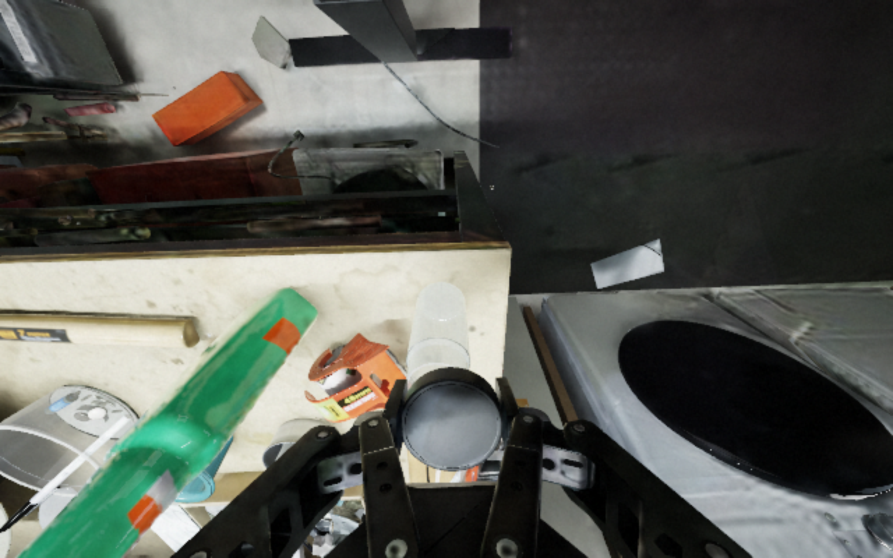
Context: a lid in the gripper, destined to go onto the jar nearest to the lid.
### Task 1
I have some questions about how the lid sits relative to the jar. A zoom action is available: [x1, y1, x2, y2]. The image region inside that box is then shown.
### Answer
[370, 280, 580, 490]
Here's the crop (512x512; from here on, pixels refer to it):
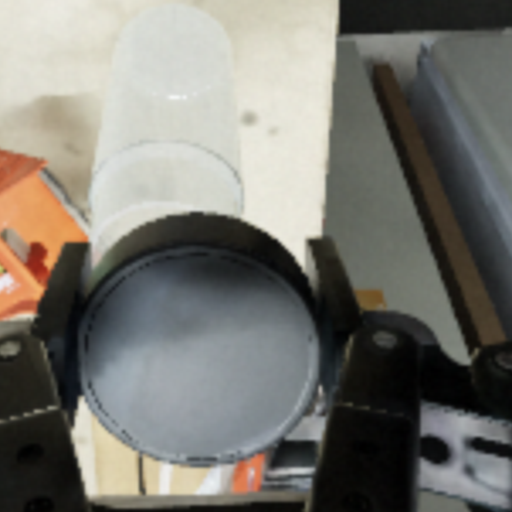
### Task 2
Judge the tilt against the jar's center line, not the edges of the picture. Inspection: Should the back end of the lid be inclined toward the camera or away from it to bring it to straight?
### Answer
The back end should be inclined 17.5° away from the camera.
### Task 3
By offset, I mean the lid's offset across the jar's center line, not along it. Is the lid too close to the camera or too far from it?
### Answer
Too close
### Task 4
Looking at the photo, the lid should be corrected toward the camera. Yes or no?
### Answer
No
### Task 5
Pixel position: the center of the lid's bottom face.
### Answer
[198, 321]
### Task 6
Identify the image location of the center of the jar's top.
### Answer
[163, 259]
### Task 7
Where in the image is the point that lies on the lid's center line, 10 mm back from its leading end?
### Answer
[198, 352]
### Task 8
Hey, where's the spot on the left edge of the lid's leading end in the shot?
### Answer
[80, 317]
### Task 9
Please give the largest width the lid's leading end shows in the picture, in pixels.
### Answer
237 px
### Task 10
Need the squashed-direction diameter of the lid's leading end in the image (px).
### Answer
214 px
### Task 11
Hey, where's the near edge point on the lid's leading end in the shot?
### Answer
[202, 210]
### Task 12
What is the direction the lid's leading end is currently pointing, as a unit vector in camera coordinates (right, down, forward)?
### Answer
[0.02, -0.18, 0.98]
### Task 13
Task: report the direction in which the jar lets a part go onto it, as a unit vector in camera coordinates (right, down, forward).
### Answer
[0.01, -0.47, 0.88]
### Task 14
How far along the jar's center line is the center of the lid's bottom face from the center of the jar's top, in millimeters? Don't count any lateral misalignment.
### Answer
33 mm
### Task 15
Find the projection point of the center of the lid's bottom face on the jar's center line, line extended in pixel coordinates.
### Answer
[157, 375]
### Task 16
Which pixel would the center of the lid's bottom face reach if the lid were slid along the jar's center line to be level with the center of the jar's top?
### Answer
[198, 209]
